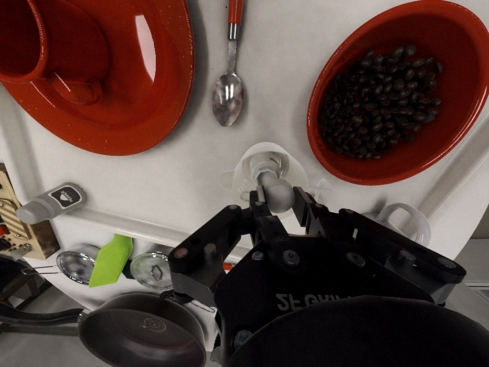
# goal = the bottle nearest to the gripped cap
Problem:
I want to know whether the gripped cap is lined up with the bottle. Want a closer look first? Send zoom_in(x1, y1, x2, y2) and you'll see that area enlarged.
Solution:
zoom_in(230, 140, 330, 240)
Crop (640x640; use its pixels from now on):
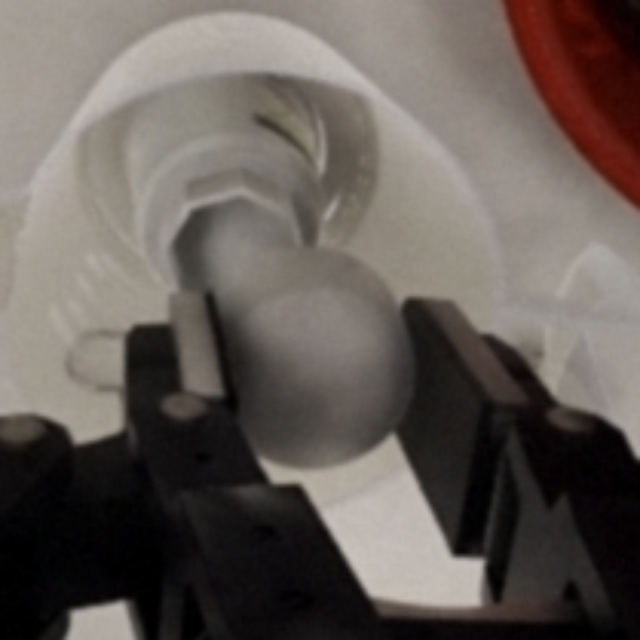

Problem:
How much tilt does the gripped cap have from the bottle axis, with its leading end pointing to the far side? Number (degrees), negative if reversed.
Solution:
+3

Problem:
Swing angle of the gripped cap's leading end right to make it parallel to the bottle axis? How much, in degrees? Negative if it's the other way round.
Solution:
+4

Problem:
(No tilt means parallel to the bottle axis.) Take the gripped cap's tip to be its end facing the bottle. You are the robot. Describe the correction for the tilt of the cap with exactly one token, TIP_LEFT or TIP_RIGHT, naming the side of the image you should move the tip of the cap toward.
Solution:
TIP_RIGHT

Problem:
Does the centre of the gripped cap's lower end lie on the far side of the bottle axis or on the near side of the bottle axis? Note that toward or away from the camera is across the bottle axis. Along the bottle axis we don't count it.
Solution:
far side

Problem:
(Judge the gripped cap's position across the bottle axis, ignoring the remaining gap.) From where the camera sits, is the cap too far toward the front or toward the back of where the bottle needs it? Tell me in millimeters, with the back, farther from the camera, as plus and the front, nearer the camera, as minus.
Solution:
+4 mm

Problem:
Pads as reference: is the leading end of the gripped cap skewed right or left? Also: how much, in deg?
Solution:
0°
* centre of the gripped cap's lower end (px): (299, 345)
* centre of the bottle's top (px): (233, 257)
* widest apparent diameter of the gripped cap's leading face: 212 px
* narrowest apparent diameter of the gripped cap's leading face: 188 px
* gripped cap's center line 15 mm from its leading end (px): (316, 388)
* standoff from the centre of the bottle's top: 28 mm
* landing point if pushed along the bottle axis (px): (284, 273)
